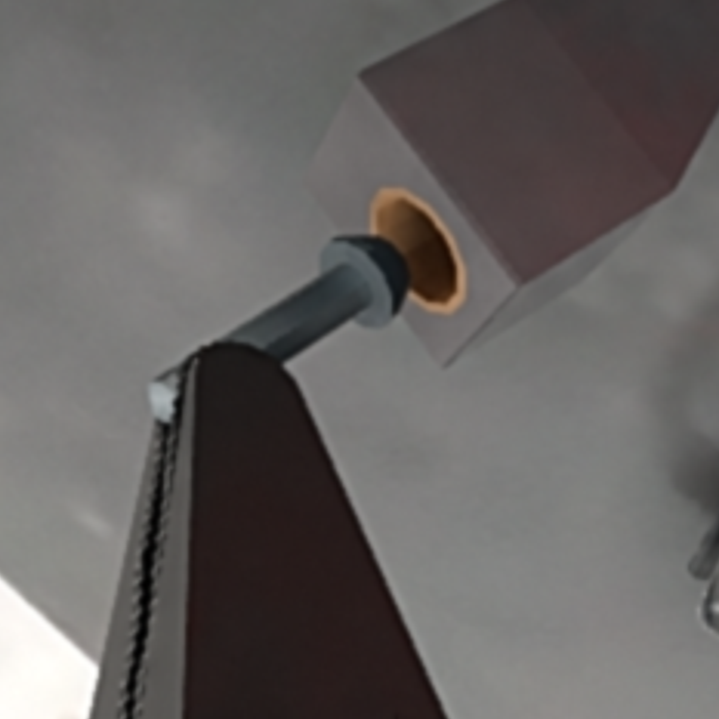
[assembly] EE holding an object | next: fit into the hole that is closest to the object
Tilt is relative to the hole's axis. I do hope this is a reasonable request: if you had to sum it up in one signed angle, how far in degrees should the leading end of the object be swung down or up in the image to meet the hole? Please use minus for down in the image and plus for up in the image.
-2.2°
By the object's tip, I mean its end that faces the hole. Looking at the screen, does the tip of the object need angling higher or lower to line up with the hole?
Lower
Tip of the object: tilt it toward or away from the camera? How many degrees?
Toward, 6.9°
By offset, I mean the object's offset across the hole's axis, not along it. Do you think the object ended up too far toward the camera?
Yes
